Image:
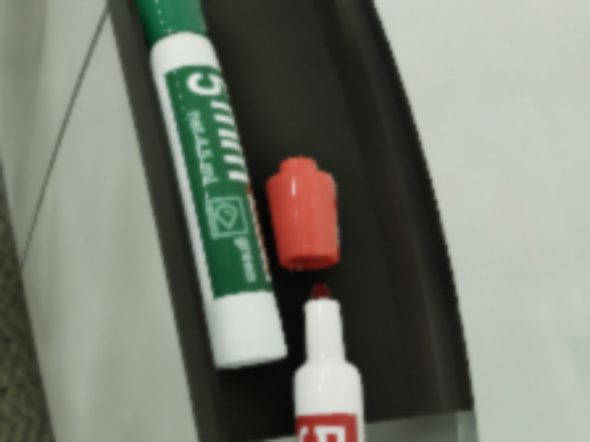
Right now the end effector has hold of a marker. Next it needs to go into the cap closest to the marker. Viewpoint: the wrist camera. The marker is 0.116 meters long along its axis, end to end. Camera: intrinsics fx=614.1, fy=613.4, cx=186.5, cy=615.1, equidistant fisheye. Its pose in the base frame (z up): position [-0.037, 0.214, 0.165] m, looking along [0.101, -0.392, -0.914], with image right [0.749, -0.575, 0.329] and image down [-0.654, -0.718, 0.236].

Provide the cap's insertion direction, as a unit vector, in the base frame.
[0.54, 0.84, 0.01]

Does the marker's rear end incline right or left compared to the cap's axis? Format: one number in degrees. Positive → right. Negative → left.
-0.4

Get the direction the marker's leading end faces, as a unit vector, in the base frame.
[0.56, 0.83, -0.02]

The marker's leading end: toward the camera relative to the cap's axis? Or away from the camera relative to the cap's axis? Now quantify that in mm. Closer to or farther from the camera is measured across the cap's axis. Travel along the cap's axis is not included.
Can't tell exactly from this view: somewhere between 9 mm toward and 2 mm away. A closer look or another angle would help.

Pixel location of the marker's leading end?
(320, 284)

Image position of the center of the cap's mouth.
(309, 262)

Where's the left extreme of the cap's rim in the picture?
(283, 264)

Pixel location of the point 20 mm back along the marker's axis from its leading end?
(325, 358)

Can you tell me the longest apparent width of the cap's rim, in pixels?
52 px

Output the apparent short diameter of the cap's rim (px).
13 px

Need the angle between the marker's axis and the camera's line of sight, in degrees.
74.3°

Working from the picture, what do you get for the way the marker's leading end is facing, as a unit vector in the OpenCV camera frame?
[-0.06, -0.97, -0.25]

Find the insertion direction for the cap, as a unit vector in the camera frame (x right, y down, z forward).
[-0.08, -0.95, -0.29]

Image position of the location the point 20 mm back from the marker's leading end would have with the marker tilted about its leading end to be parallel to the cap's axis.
(326, 358)

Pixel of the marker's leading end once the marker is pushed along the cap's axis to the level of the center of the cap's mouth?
(317, 260)

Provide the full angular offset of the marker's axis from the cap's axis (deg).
2.4°
